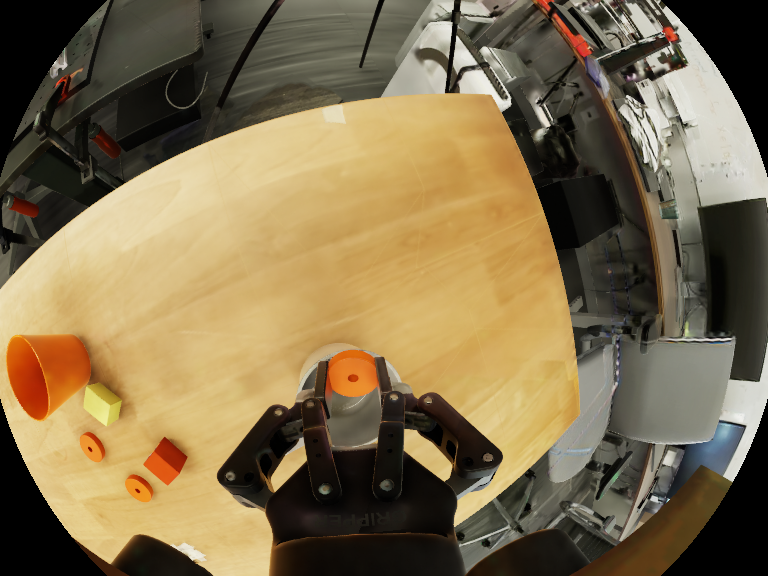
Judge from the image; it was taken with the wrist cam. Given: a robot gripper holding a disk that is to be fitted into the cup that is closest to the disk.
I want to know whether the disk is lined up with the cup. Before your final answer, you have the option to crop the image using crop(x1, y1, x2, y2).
crop(220, 200, 520, 500)
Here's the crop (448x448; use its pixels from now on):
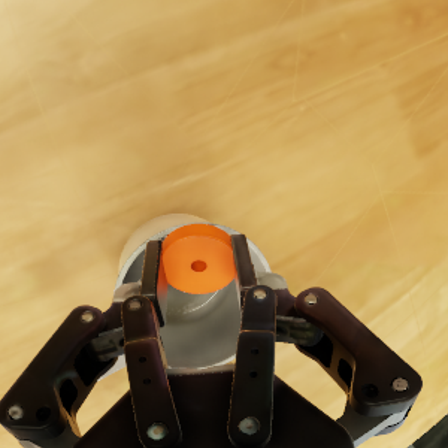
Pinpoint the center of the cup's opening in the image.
[197, 303]
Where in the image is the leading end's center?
[198, 253]
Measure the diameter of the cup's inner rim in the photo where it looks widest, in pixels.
153
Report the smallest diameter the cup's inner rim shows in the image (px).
137
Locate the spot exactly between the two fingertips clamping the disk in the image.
[198, 251]
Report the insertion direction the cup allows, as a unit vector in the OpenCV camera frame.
[-0.34, 0.01, 0.94]
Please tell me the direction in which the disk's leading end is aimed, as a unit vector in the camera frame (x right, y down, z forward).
[-0.11, -0.39, 0.92]
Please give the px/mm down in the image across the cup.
1.7
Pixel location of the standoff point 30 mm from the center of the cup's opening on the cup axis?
[213, 327]
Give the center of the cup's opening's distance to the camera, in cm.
21.9 cm
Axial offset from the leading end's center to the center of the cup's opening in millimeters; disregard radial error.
8.9 mm
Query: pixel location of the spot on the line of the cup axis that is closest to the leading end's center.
[201, 309]
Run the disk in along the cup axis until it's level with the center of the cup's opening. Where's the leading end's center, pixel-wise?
[194, 248]
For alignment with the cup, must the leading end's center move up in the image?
no
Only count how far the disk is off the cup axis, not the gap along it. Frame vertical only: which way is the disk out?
Toward the top
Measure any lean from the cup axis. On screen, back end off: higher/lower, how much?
Lower, 23.1°
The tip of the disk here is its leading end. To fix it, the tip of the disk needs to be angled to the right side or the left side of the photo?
It needs to be angled to the left side.
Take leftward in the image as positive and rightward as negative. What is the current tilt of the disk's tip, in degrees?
-11.8°
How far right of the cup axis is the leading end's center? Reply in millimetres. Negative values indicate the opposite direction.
-0.8
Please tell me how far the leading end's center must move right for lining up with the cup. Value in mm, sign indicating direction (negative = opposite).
0.8
